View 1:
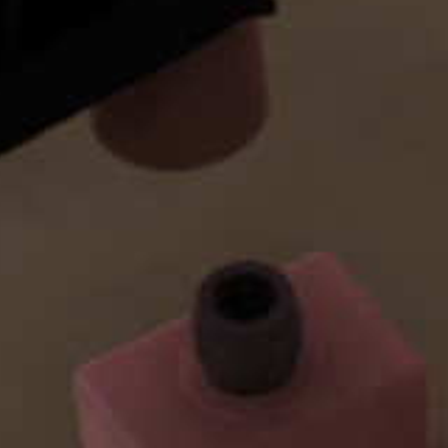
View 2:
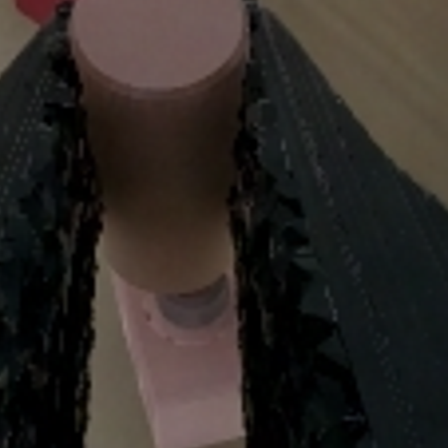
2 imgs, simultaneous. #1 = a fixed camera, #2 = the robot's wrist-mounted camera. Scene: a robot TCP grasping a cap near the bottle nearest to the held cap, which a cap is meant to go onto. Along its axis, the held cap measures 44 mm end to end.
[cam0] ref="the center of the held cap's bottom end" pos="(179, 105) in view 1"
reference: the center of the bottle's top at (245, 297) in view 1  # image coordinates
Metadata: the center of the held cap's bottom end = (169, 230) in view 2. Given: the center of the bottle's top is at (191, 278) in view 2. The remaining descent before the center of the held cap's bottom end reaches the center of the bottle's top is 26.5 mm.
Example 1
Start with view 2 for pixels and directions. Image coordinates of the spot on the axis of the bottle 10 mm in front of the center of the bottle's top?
(191, 251)
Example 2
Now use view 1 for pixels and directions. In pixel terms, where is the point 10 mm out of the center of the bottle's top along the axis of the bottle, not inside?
(240, 230)
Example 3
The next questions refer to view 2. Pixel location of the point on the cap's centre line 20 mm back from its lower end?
(165, 154)
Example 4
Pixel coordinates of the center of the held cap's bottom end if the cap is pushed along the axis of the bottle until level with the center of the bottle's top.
(174, 304)
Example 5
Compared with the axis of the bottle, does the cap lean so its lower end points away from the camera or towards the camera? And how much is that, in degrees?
1 deg away
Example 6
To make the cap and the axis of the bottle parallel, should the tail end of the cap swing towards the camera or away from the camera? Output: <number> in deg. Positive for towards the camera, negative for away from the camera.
-1
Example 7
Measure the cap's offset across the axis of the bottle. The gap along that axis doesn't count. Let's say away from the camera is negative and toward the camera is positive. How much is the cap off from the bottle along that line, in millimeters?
+4 mm
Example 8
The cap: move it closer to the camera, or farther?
Farther
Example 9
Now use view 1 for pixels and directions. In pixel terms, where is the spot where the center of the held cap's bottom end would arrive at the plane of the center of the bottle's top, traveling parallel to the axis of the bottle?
(197, 290)
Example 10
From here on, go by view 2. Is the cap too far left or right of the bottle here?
left
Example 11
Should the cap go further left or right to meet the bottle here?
right
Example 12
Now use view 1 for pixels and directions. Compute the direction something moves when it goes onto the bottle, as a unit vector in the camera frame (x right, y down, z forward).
[0.03, 0.69, 0.72]
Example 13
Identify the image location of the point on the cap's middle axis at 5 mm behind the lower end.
(174, 67)
